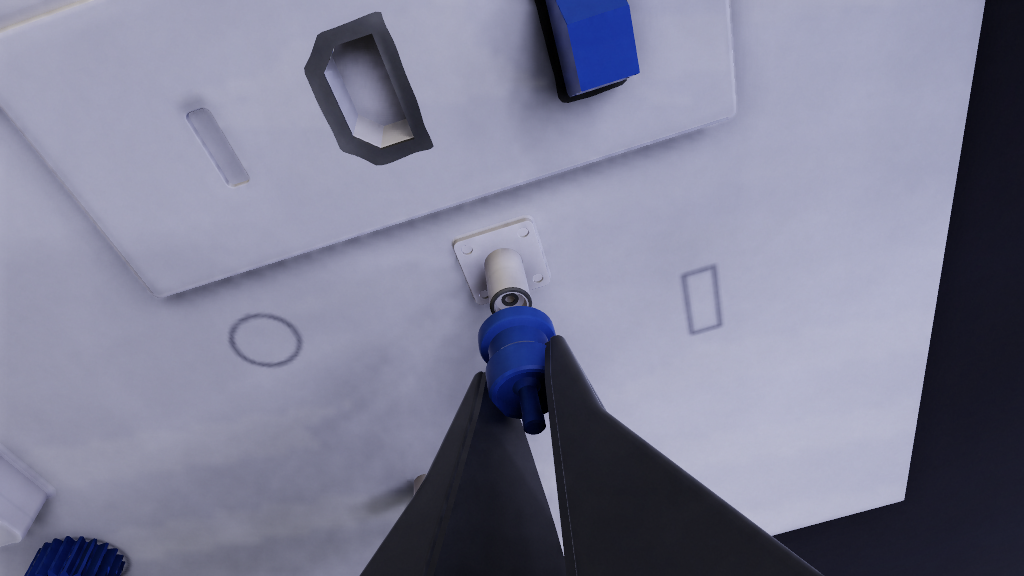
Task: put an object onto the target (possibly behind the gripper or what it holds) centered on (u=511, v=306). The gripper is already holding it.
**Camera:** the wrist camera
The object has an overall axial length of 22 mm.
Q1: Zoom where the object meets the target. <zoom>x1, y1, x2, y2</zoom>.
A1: <zoom>410, 240, 670, 500</zoom>
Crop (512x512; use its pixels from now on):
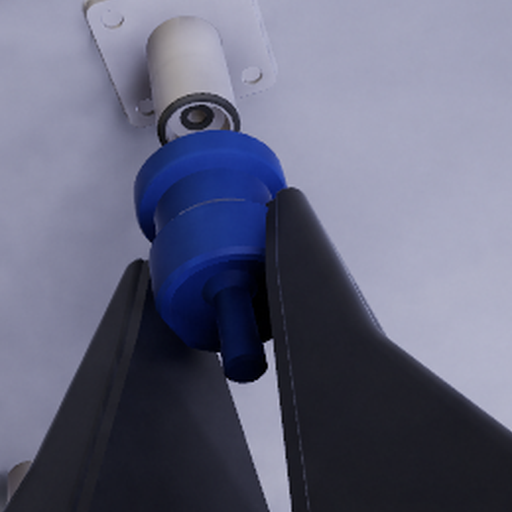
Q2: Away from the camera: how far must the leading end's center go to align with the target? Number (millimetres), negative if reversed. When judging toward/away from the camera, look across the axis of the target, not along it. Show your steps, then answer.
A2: Leading end at (208, 184), target at (199, 130)
Gap along the axis ≈ 10.7 mm
Pushed straight on, it lands at (195, 115)
Its miss has a component of 14.9 px nearer to the camera
Scale that way ≈ 8.01 px/mm
Offset = 14.9 / 8.01 = 1.9 mm
Answer: 1.9
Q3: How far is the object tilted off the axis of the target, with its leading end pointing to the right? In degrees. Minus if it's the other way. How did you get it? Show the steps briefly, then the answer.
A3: Leading end at (208, 184)
20 mm back along its center line: (242, 354)
If it were straight, that would be at (238, 345)
The difference has a component of 2.1 px to the right
At about 12.64 px/mm, that's 2.1 / 12.64 = 0.2 mm
Its back end leans asin(0.2 / 20) = 1° that way, so its leading end points to the left
Answer: -1
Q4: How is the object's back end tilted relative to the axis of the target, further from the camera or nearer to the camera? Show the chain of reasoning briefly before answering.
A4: Leading end at (208, 184)
20 mm back along its center line: (242, 354)
If it were straight, that would be at (238, 345)
The difference has a component of 10.0 px further from the camera
At about 8.68 px/mm, that's 10.0 / 8.68 = 1.2 mm
Its back end leans asin(1.2 / 20) = 3° that way, so its leading end points nearer to the camera
Answer: further
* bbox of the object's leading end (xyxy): [132, 126, 282, 238]
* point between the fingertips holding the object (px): (251, 276)
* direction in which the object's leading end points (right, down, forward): [-0.13, -0.62, 0.78]
